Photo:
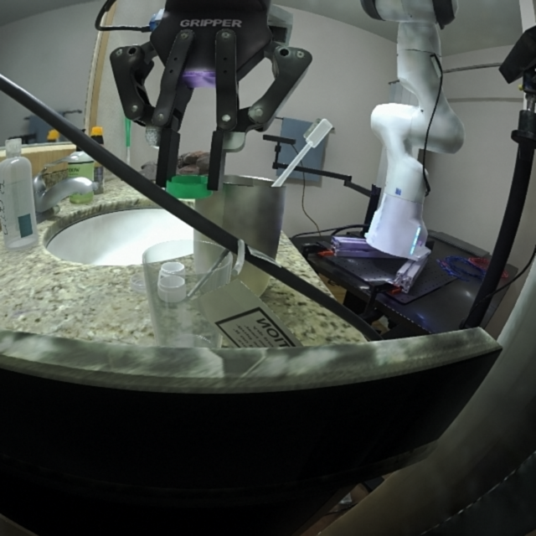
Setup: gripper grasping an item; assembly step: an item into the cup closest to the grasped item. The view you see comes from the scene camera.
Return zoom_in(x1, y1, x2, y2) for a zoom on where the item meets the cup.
zoom_in(110, 170, 250, 310)
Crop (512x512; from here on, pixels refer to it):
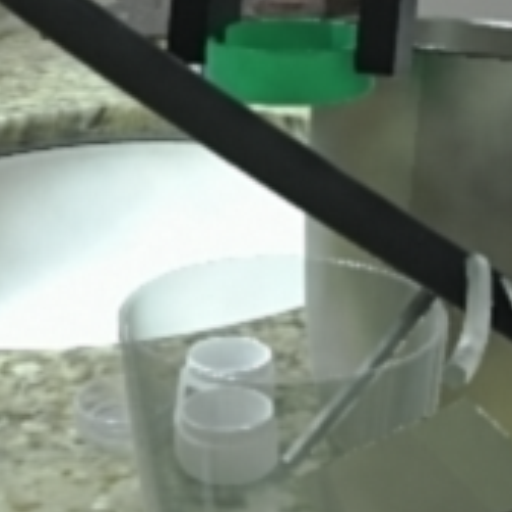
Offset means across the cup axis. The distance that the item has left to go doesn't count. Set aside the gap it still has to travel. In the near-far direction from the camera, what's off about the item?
It's too far from the camera.
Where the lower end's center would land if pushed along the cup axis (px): (282, 246)
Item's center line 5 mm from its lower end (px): (290, 58)
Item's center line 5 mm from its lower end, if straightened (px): (291, 58)
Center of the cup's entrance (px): (283, 308)
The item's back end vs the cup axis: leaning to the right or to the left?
Left
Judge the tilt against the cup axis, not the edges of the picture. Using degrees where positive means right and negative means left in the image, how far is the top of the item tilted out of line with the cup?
-1.9°
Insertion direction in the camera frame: [-0.13, 0.91, 0.40]
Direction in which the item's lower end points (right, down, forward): [-0.12, 0.87, 0.48]
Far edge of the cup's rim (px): (284, 256)
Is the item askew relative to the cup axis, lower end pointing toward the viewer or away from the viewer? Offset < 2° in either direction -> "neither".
Away
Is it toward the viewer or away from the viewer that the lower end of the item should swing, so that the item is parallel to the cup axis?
Toward
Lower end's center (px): (289, 85)
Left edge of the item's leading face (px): (206, 86)
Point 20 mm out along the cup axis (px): (286, 185)
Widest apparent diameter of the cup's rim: 310 px
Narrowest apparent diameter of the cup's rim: 120 px
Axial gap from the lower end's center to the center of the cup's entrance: 30.0 mm
